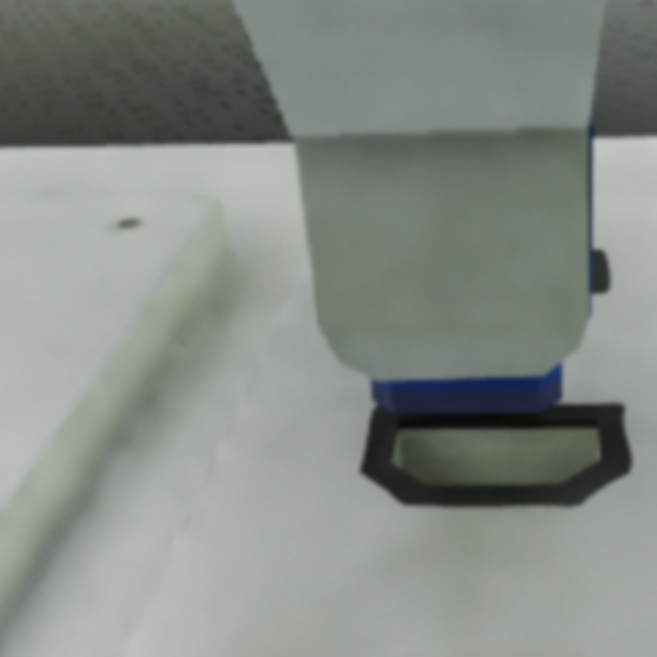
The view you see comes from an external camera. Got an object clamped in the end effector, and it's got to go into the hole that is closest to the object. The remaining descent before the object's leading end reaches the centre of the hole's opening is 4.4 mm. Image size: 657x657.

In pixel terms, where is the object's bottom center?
(468,389)
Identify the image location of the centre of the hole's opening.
(495,450)
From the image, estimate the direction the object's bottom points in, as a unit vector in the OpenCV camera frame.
[0.02, 0.90, 0.44]
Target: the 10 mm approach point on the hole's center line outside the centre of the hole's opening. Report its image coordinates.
(491,351)
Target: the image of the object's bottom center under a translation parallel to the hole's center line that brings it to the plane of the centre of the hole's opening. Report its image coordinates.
(470,431)
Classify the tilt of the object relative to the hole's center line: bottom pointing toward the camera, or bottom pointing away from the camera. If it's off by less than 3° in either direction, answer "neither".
neither
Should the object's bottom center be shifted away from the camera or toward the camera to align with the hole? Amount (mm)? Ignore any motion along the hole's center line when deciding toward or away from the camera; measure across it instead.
Toward, 3.4 mm
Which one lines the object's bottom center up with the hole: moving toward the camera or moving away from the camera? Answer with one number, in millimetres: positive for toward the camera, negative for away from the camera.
3.4
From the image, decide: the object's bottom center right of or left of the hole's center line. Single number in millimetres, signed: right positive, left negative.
-2.1
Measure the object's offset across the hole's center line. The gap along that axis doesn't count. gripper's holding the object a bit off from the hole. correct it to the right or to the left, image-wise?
to the right
